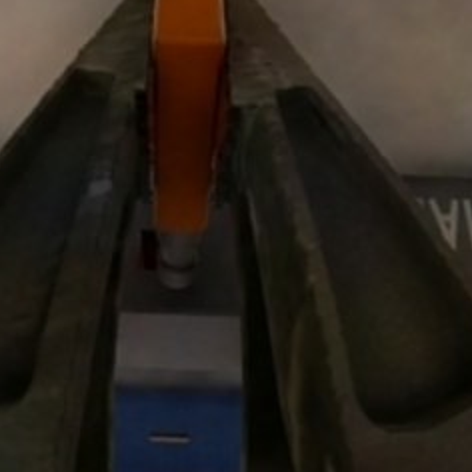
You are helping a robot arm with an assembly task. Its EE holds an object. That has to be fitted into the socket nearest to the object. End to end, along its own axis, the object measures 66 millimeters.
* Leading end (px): (176, 272)
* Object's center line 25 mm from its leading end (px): (180, 196)
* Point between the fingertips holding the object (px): (186, 12)
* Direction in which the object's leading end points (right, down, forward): [-0.02, 0.64, 0.77]

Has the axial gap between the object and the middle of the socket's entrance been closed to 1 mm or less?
No
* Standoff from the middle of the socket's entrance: 4.8 mm
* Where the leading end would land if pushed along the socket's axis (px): (176, 281)

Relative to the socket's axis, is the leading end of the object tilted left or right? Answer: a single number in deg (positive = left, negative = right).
1

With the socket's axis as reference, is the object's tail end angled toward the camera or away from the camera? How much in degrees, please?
7° away

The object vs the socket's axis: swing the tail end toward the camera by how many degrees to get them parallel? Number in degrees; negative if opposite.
7

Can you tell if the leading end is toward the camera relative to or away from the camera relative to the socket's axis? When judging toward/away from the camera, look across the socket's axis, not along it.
Toward
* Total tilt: 7°
